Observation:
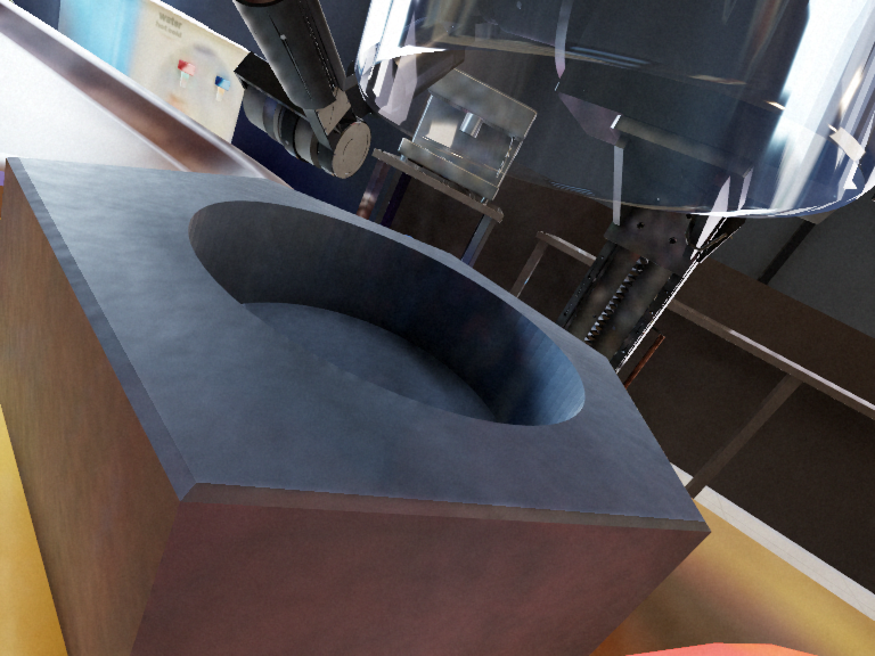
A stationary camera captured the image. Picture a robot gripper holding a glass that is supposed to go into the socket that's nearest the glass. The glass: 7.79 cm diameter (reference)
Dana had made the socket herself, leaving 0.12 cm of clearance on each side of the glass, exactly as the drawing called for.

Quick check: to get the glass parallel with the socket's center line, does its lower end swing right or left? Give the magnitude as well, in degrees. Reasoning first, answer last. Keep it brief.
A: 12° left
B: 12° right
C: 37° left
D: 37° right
Lower end at [573, 159]
20 mm back along its center line: [614, 34]
If it were straight, that would be at [642, 37]
The difference has a component of 25.2 px left
At about 6.19 px/mm, that's 25.2 / 6.19 = 4.1 mm
Its rear end leans asin(4.1 / 20) = 12° that way, so its lower end points right
Final answer: A
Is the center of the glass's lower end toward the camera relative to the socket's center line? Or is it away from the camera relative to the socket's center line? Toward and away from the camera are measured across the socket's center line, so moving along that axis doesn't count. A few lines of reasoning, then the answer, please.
Lower end at [573, 159], socket at [409, 290]
Gap along the axis ≈ 35.5 mm
Pushed straight in, it lands at [478, 328]
Its miss has a component of 2.2 px toward the camera
Scale that way ≈ 1.42 px/mm
Offset = 2.2 / 1.42 = 1.5 mm
Final answer: Toward
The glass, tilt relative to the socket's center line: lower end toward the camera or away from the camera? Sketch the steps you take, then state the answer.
If it were straight, the glass would be seen about 97° from end-on
It's seen about 102° from end-on
Its rear end leans 102 - 97 = 5° away from the camera, so its lower end points toward the camera
Final answer: Toward
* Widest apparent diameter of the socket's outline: 433 px
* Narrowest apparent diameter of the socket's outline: 139 px
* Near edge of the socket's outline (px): [335, 365]
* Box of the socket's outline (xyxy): [190, 200, 585, 425]
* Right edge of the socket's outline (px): [581, 379]
